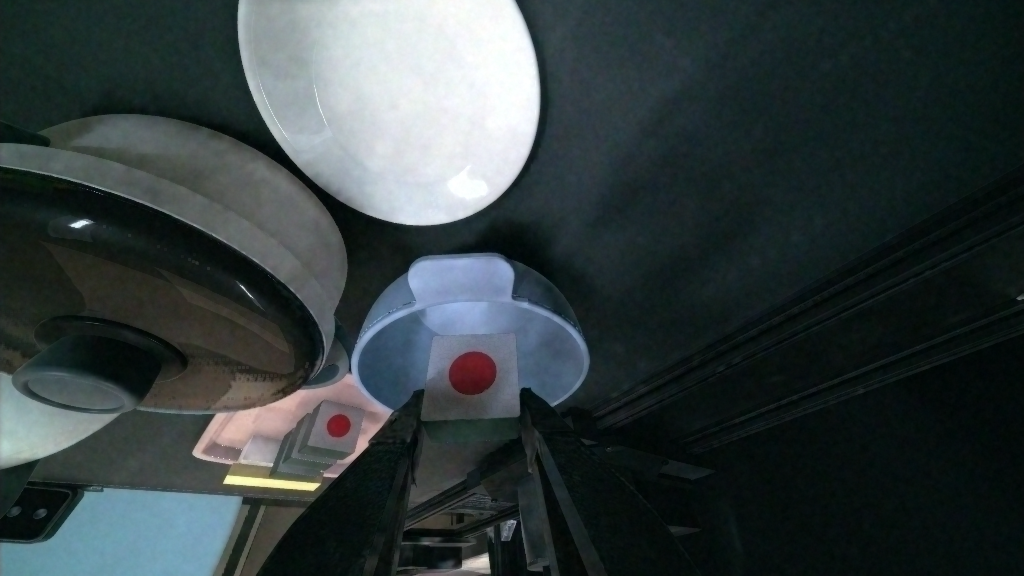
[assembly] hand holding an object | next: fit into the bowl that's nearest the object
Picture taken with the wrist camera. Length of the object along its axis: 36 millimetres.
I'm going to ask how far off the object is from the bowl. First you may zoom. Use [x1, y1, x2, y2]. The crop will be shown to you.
[230, 0, 770, 540]
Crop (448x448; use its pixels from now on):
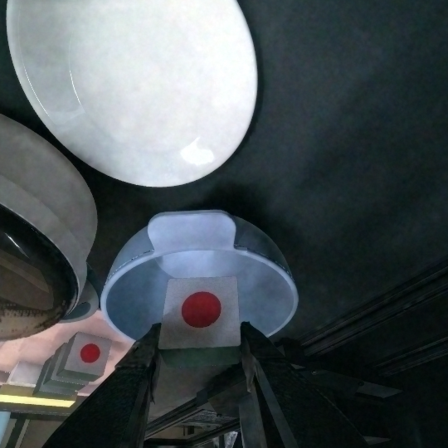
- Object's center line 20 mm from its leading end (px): (203, 323)
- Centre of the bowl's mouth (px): (204, 313)

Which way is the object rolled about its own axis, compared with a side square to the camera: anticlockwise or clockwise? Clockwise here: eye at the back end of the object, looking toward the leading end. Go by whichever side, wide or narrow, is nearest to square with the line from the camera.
Anticlockwise
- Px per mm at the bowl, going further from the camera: 0.8
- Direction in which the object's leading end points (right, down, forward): [-0.06, -0.72, 0.70]
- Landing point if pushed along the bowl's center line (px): (204, 286)

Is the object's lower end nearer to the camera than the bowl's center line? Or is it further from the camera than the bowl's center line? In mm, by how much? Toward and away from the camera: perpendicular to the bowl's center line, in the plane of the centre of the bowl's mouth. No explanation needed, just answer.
28.5 mm nearer

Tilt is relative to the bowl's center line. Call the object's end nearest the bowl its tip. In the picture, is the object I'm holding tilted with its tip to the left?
No
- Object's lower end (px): (204, 289)

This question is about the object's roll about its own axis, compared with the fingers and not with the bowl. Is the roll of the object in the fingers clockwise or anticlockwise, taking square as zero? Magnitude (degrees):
6 degrees anticlockwise

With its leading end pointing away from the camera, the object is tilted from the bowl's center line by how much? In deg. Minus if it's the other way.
-1
